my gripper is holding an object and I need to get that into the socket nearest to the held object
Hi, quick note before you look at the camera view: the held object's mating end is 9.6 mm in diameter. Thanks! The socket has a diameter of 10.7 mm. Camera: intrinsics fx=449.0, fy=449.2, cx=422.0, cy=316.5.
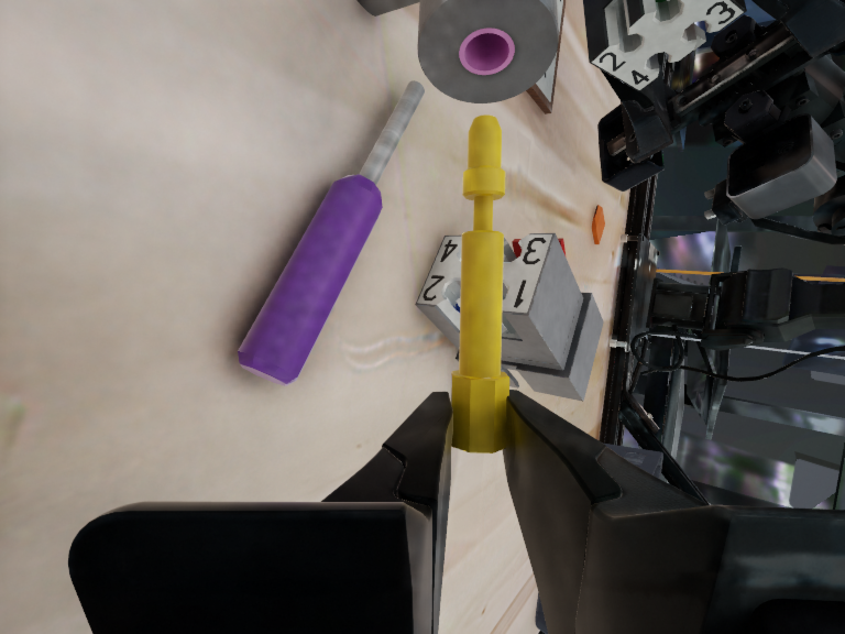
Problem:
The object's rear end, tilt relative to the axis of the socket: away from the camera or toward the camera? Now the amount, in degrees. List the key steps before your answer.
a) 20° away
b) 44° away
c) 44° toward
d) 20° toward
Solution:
If it were straight, the object would be seen about 49° from end-on
It's seen about 69° from end-on
Its rear end leans 69 - 49 = 20° away from the camera, so its leading end points toward the camera
Final answer: a

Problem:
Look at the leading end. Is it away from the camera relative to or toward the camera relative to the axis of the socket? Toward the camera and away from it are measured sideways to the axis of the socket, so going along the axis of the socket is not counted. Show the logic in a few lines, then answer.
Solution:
Leading end at (485, 118), socket at (486, 52)
Gap along the axis ≈ 20.6 mm
Pushed straight in, it lands at (485, 47)
Its miss has a component of 6.0 px toward the camera
Scale that way ≈ 3.56 px/mm
Offset = 6.0 / 3.56 = 1.7 mm
Final answer: toward
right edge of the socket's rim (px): (509, 51)
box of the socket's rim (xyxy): [464, 33, 509, 70]
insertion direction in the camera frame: [0.04, -0.96, 0.29]
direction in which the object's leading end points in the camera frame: [0.01, -1.00, -0.05]
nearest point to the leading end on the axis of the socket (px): (486, 123)
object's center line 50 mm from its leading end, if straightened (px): (485, 333)
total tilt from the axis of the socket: 20°
